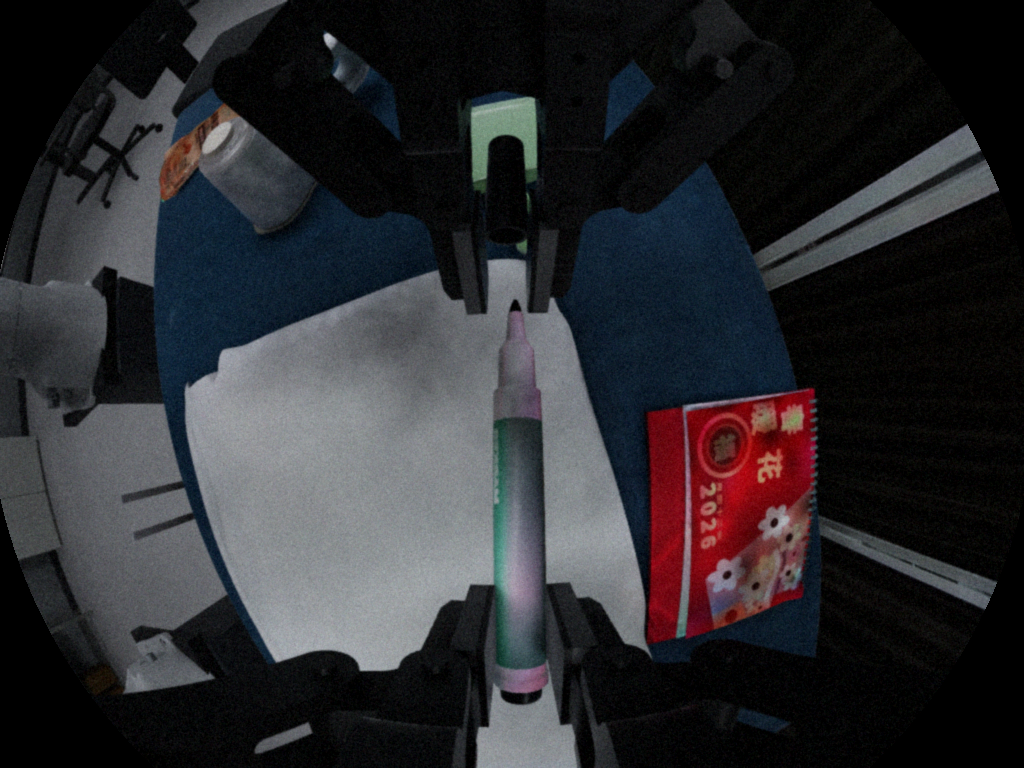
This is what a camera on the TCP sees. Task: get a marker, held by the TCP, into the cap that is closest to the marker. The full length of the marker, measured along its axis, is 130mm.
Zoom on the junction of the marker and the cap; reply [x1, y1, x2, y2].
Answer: [390, 180, 620, 410]
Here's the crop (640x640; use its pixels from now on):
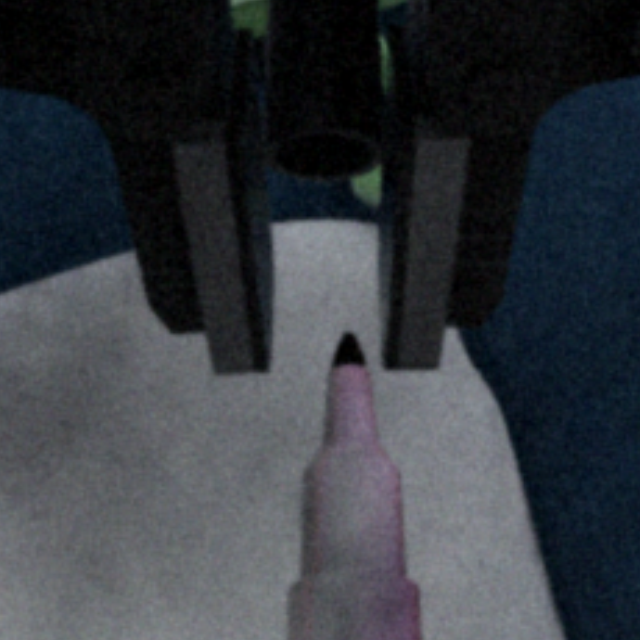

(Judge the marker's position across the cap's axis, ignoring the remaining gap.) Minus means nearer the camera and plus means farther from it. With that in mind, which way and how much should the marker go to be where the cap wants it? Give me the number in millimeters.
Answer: -5.8 mm

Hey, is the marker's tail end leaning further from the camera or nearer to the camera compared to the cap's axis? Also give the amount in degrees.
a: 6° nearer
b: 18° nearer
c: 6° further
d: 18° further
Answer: b

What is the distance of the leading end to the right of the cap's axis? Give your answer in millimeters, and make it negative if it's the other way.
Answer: 2.8

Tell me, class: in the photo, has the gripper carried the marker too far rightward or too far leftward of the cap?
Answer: It has carried it too far rightward.

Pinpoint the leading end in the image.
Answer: [348, 335]

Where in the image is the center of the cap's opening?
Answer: [324, 156]

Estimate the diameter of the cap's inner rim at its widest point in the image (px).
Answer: 98 px

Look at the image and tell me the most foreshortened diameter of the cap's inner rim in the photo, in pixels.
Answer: 43 px

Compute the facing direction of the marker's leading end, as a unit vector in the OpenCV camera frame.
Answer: [-0.01, -0.93, 0.35]

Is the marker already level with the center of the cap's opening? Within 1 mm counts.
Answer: No

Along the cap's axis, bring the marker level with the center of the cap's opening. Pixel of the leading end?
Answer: [346, 175]

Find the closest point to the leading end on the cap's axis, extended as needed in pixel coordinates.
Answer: [325, 322]
